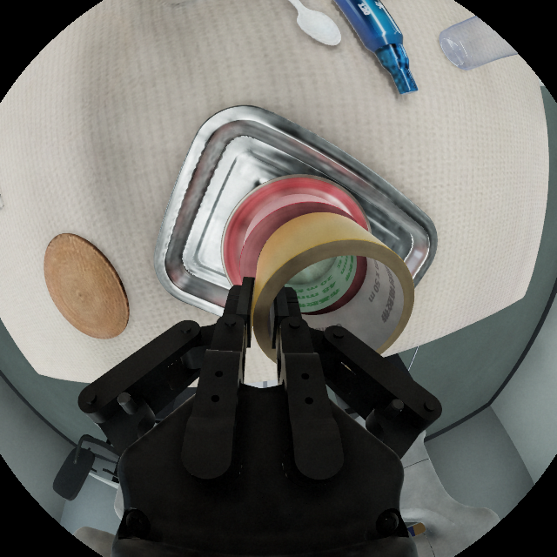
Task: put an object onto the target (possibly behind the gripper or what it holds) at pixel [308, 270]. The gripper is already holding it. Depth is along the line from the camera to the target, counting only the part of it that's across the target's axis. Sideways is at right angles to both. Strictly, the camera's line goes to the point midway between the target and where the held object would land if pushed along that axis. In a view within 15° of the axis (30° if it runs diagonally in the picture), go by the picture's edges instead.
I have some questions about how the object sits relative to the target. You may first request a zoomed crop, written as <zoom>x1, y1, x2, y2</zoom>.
<zoom>210, 110, 450, 350</zoom>
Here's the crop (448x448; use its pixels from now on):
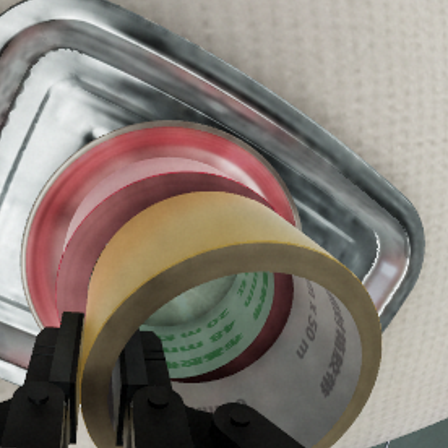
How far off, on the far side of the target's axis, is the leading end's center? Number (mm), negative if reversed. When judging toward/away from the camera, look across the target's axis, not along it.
4.5
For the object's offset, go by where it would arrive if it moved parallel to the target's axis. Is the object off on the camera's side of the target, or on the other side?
the other side
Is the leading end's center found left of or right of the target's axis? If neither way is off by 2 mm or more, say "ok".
Right
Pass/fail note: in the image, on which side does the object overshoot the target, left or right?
Right
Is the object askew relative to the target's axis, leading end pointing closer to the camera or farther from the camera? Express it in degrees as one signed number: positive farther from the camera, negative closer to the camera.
0
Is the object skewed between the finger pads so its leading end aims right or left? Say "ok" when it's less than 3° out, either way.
ok
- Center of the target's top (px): (184, 299)
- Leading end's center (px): (204, 305)
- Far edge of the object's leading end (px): (239, 386)
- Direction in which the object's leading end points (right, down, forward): [-0.04, -0.47, 0.88]
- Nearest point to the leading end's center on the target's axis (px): (185, 303)
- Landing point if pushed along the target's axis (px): (202, 302)
